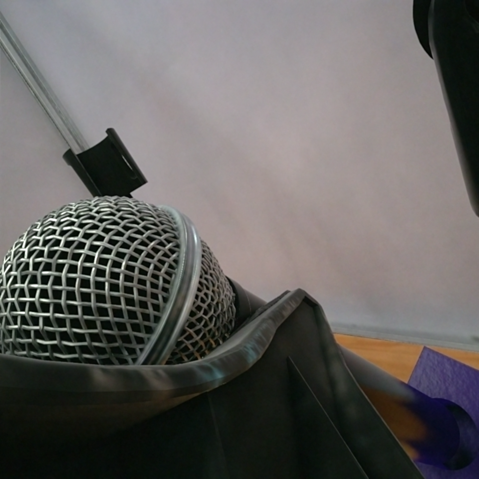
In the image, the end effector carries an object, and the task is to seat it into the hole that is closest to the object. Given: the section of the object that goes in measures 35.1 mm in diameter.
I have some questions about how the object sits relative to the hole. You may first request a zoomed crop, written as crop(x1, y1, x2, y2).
crop(319, 319, 479, 479)
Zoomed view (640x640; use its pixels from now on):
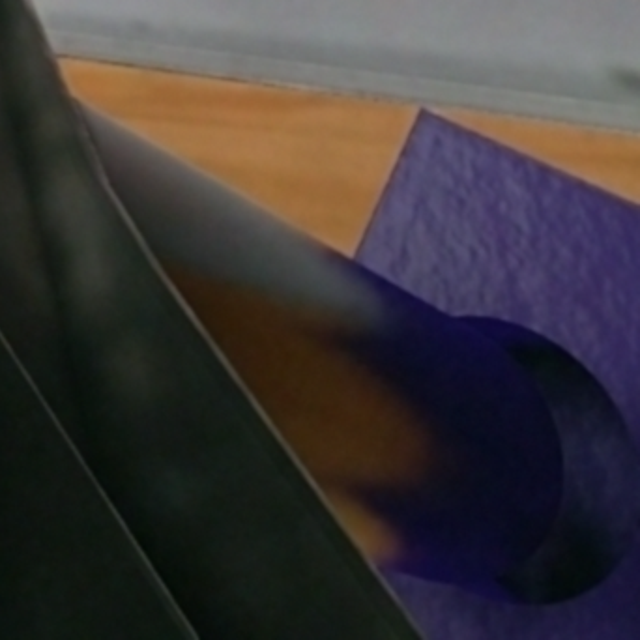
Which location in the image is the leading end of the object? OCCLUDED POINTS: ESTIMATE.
(430, 443)
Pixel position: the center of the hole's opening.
(490, 453)
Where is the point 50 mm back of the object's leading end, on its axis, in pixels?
(286, 382)
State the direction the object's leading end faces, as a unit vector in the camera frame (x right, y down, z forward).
[0.67, 0.46, 0.58]
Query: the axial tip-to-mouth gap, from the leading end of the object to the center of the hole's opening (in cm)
1.64 cm
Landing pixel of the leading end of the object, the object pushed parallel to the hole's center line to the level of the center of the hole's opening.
(465, 455)
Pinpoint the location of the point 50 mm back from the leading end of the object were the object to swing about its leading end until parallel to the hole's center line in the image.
(299, 398)
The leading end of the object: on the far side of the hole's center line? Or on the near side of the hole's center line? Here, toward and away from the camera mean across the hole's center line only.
far side
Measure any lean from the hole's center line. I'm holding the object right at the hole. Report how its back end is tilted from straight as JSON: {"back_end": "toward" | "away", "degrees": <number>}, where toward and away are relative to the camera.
{"back_end": "away", "degrees": 2}
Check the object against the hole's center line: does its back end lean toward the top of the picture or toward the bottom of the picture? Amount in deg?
up, 2 degrees
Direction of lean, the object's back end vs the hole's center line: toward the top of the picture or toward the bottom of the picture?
up
